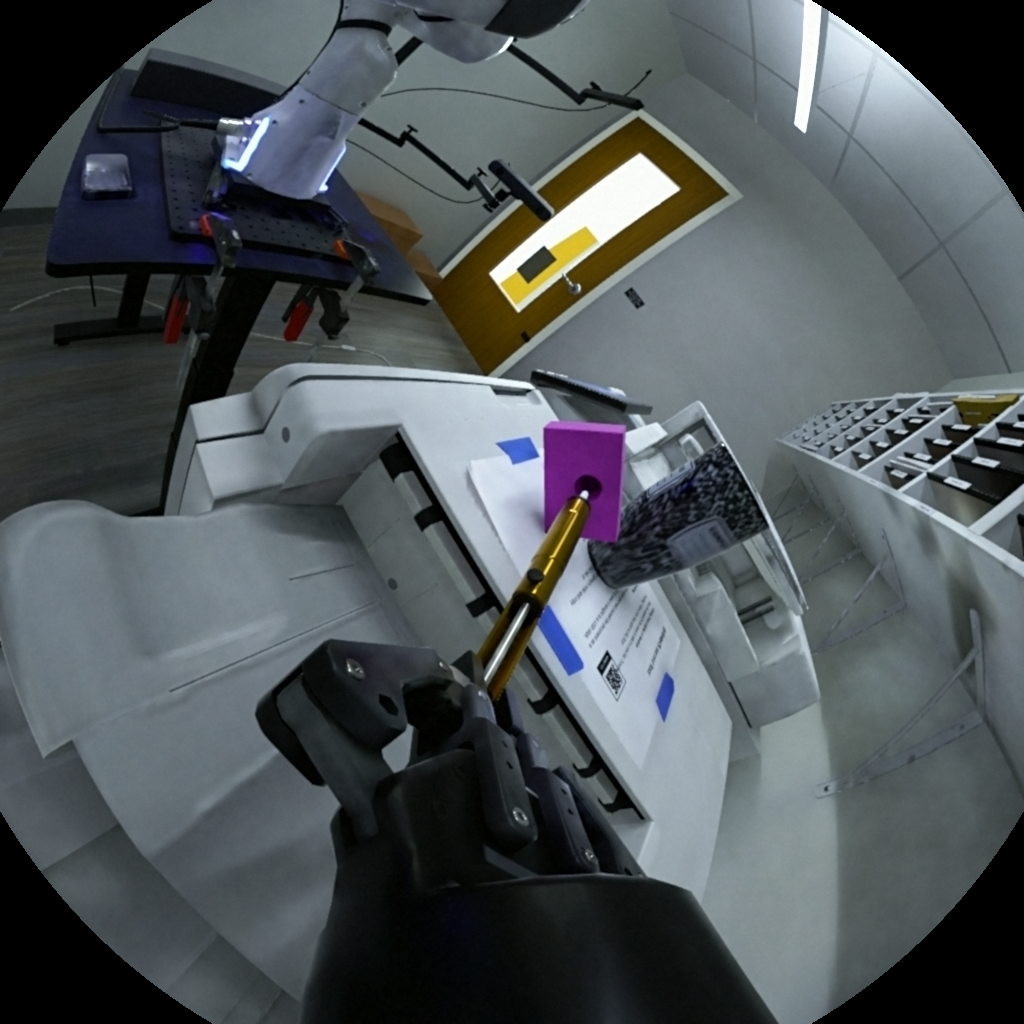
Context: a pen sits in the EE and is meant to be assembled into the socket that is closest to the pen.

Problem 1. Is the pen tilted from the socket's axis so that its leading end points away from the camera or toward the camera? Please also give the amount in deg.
6° toward

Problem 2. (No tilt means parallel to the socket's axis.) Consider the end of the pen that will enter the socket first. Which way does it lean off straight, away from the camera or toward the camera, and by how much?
Toward the camera, 6°

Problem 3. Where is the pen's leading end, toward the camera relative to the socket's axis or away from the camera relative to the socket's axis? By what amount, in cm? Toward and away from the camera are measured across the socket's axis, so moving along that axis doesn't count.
0.01 cm away

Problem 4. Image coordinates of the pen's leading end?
[585, 493]

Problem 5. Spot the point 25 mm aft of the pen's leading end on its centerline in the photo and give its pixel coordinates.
[576, 510]

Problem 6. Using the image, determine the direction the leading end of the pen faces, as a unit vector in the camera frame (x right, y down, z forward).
[0.38, -0.49, 0.78]

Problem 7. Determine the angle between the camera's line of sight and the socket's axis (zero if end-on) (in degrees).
24

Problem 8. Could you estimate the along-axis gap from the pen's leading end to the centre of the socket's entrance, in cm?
1.13

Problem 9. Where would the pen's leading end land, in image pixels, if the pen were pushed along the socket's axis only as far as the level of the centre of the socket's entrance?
[587, 488]

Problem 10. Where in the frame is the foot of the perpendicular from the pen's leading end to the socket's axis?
[585, 493]

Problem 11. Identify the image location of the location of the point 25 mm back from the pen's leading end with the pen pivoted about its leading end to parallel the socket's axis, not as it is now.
[578, 507]
